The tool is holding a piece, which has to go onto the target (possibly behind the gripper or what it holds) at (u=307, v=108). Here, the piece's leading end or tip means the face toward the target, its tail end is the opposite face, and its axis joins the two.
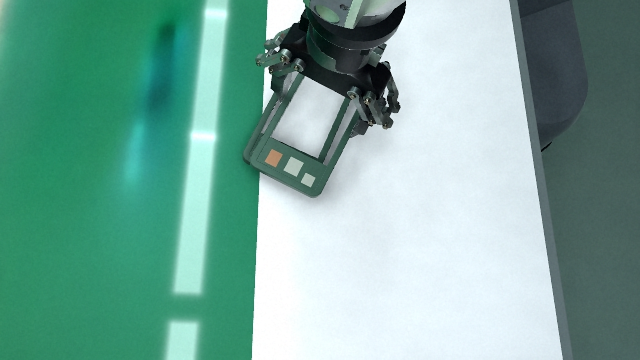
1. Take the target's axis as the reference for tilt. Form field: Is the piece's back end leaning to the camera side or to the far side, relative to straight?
The back end leans 7° to the camera side.

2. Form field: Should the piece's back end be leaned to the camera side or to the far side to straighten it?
The back end should be leaned 7° to the far side.

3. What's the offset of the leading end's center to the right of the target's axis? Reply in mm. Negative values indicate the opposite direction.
13.6

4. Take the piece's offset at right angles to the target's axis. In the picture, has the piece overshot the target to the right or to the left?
It has overshot to the right.

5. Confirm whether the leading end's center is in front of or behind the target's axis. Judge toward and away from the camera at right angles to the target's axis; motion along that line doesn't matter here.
In front

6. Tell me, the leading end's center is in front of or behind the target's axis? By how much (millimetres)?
In front, 9.3 mm

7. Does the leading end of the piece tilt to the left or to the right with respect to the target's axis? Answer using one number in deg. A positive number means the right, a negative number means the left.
2

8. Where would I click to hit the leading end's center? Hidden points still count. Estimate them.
(319, 114)

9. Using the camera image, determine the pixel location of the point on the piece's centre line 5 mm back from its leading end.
(319, 112)

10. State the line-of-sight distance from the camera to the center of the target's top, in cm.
59.0 cm

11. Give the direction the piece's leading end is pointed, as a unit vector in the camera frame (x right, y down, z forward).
[-0.13, 0.29, 0.95]

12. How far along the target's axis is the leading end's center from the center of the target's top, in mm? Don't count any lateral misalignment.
11.8 mm

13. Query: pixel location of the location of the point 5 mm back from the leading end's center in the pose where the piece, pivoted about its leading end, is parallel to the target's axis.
(319, 112)

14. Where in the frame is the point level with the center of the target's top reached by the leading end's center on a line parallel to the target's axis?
(316, 120)
